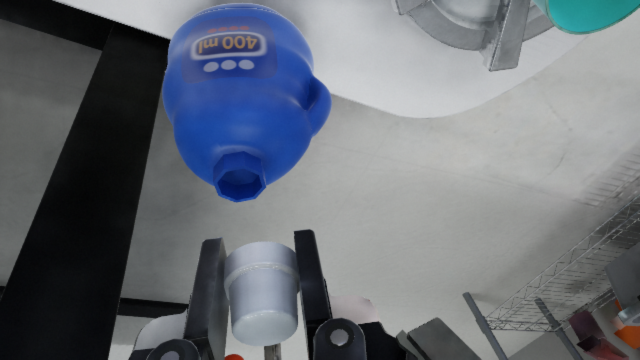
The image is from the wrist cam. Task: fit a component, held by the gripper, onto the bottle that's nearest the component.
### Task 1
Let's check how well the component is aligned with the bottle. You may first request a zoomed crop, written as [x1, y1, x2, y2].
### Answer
[140, 60, 440, 360]
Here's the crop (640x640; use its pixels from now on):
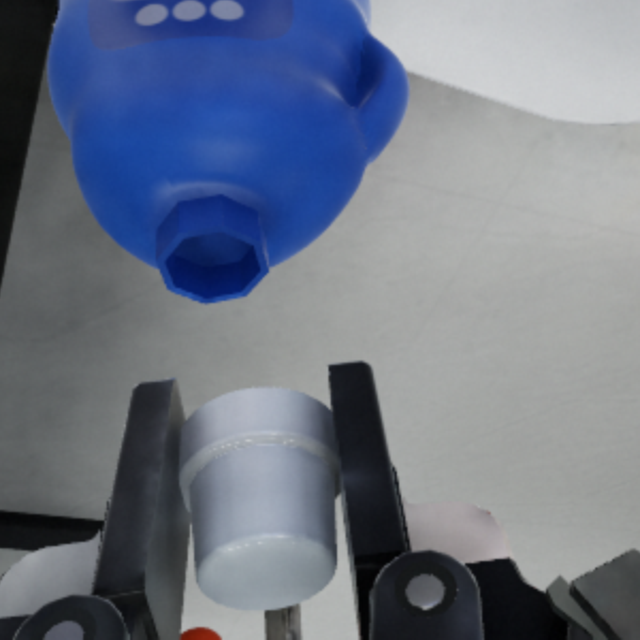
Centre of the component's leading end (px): [260, 438]
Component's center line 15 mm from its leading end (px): [265, 522]
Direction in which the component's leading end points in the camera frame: [-0.15, -0.65, 0.75]
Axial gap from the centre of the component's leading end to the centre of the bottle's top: 3.3 cm
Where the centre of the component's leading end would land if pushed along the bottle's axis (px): [251, 283]
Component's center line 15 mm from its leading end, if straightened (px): [265, 526]

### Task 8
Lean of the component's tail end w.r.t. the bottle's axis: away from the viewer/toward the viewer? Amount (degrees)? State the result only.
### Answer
4 degrees toward

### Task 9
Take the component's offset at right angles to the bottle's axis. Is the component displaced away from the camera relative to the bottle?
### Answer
Yes

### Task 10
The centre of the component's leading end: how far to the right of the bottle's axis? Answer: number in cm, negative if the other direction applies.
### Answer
0.7

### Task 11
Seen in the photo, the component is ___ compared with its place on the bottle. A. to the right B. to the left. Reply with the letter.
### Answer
A
